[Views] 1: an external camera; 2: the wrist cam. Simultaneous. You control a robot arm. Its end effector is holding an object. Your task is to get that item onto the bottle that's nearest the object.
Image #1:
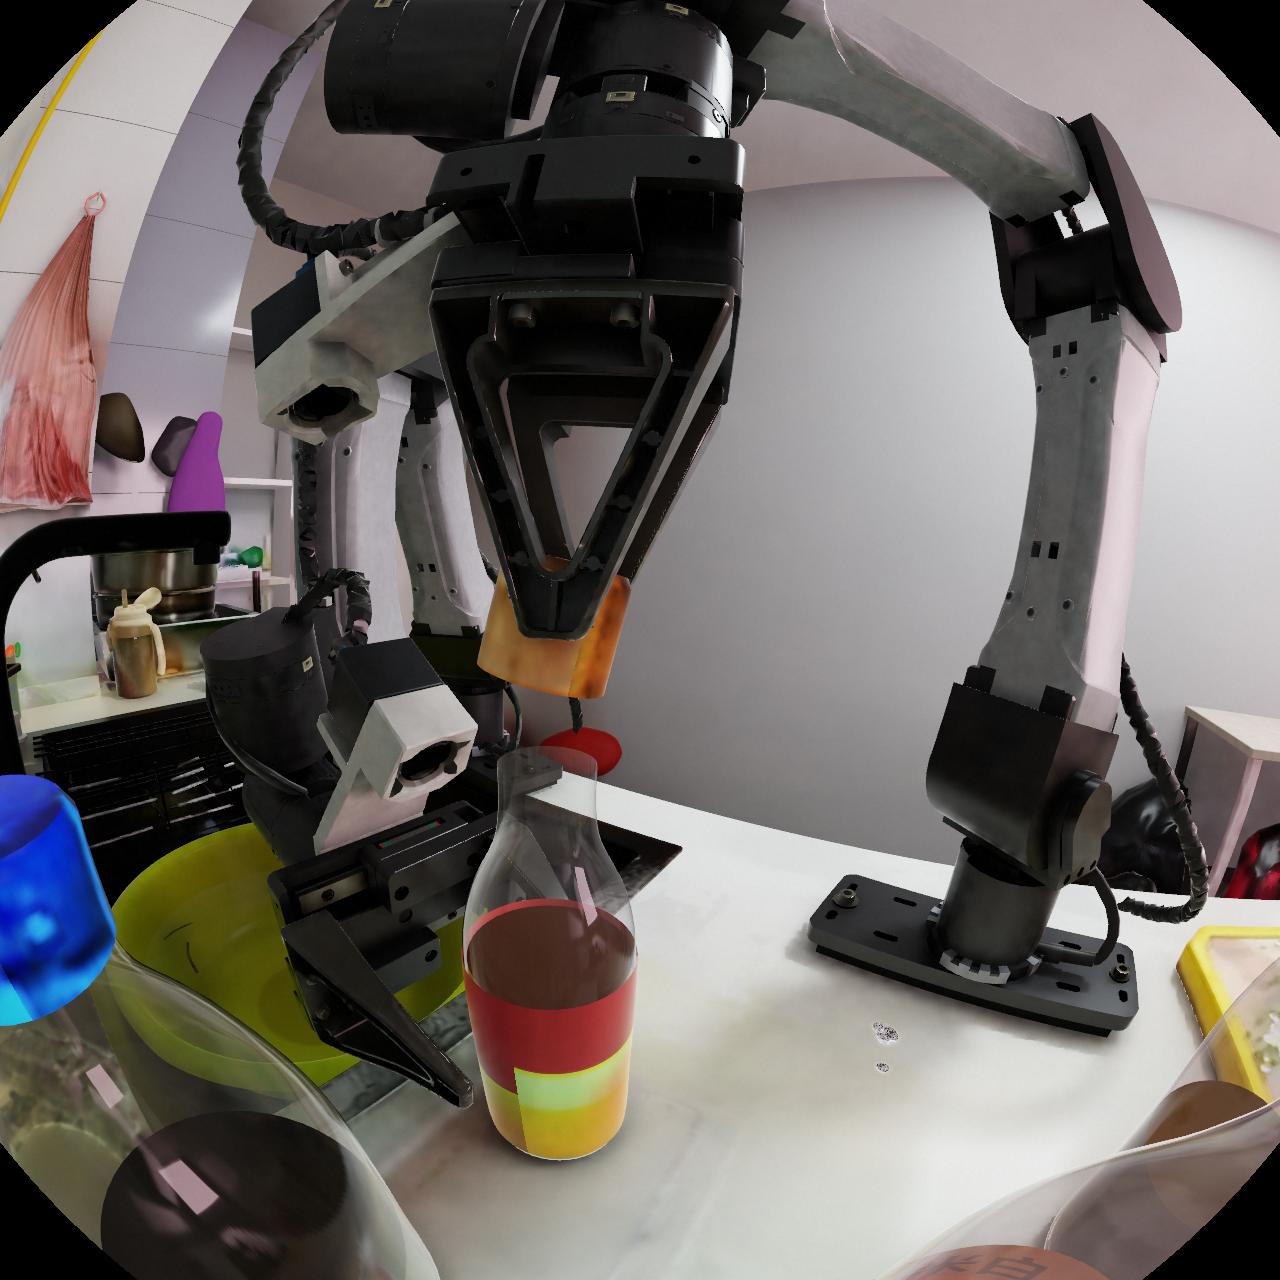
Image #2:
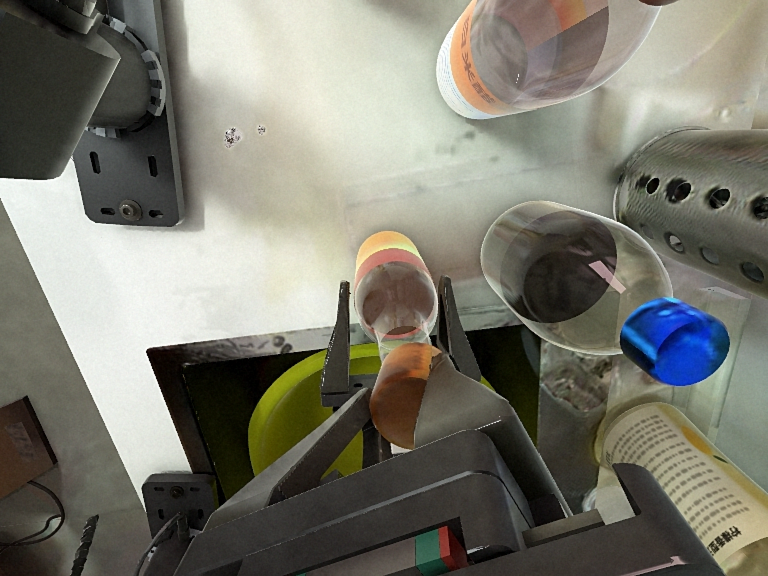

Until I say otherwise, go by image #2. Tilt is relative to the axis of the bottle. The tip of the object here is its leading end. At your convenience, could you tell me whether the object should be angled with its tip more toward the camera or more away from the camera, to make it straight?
Toward
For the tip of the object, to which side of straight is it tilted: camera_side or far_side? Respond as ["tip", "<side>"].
["tip", "far_side"]
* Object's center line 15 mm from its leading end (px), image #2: (414, 394)
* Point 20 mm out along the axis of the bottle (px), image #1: (547, 688)
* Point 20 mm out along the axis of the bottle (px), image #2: (410, 373)
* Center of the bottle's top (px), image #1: (547, 763)
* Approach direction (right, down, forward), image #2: [-0.05, -0.35, 0.94]
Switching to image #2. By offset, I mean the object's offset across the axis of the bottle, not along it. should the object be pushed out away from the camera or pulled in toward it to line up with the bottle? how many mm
pulled in toward the camera, 1 mm
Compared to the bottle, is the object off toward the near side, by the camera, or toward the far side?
Toward the far side, 1 mm.
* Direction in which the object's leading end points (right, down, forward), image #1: [-0.27, 0.96, 0.07]
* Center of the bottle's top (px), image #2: (405, 349)
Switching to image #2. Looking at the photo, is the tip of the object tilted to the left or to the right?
To the right.
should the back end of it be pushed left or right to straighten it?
right
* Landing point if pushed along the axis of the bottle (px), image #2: (410, 350)
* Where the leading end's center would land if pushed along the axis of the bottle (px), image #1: (540, 765)
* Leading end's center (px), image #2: (416, 377)
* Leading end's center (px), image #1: (540, 677)
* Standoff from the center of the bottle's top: 23 mm
